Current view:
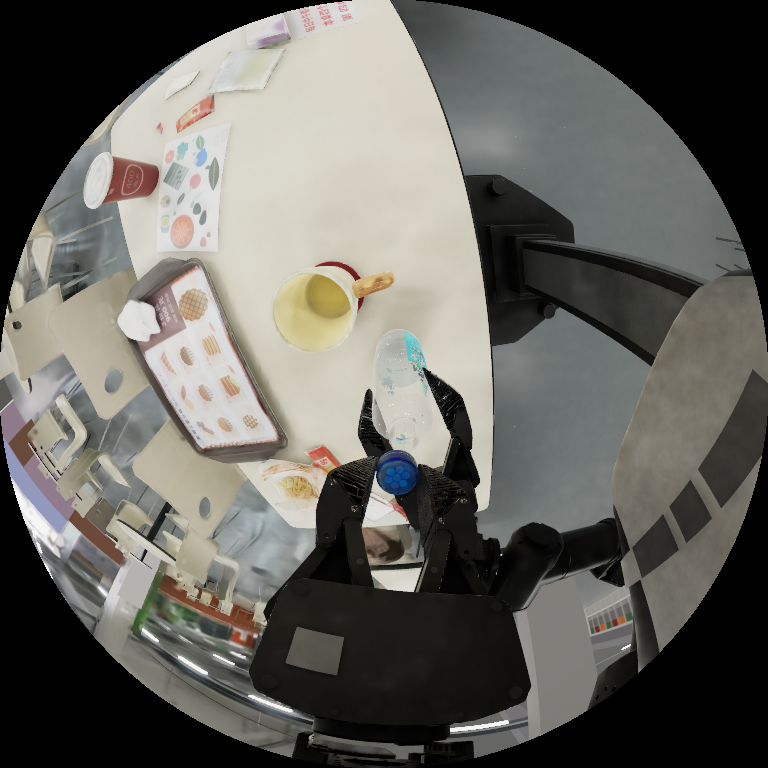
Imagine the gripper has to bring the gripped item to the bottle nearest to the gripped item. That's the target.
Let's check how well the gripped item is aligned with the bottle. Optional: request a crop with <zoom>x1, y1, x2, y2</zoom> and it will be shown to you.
<zoom>360, 410, 460, 510</zoom>
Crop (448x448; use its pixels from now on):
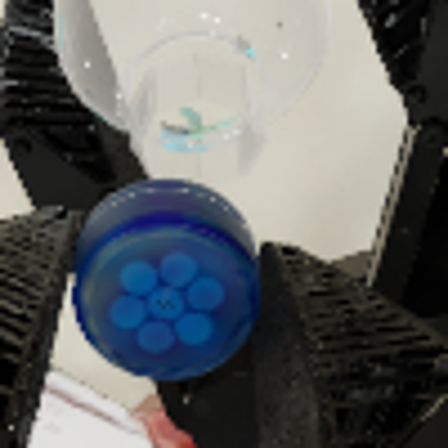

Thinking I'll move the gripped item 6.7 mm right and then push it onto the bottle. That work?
Not yet. Tilt the gripped item's back end 24.8 degrees farther from the camera, pivoting on its leading end. Then make that move, and guide it straight on.

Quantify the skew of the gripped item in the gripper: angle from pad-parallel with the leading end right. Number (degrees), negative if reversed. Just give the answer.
0.2
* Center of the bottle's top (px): (199,145)
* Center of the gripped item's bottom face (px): (166,261)
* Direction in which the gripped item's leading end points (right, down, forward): [0.04, -0.11, 0.99]
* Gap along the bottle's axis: 29.2 mm
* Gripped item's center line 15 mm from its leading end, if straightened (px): (167,329)
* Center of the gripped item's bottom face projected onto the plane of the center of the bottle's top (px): (163,145)
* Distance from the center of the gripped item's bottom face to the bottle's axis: 6.7 mm
